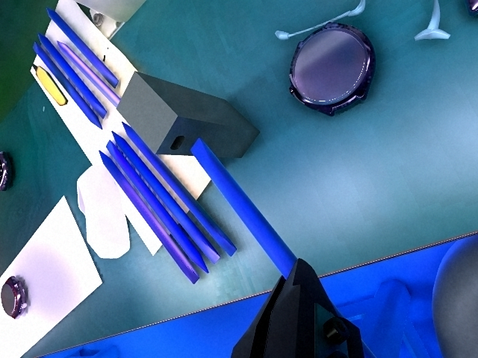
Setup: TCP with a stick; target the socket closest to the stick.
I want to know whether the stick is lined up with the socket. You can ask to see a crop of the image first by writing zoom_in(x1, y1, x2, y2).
zoom_in(140, 90, 240, 190)
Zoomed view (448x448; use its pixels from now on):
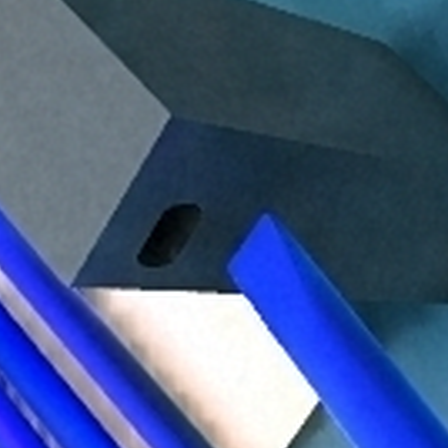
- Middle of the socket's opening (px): [170, 236]
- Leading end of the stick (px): [248, 239]
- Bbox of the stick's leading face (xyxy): [224, 209, 272, 269]
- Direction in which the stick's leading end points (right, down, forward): [-0.55, -0.68, 0.48]

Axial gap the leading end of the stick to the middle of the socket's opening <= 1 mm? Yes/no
No
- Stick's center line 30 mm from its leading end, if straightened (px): [422, 424]
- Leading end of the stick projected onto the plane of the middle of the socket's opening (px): [209, 198]
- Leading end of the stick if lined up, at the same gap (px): [207, 277]

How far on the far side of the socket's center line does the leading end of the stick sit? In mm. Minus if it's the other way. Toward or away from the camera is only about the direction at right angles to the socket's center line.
-0.2

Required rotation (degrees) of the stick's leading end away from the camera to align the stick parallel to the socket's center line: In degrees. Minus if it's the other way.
-7

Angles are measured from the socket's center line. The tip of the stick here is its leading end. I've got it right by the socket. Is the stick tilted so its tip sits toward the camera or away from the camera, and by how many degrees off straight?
Tip away from the camera, 7°

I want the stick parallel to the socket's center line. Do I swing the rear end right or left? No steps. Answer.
Right

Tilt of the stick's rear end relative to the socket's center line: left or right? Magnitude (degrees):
Left, 5°

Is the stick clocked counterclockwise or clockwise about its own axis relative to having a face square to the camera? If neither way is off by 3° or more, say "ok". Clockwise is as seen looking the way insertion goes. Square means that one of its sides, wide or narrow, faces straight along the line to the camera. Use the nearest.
Counterclockwise
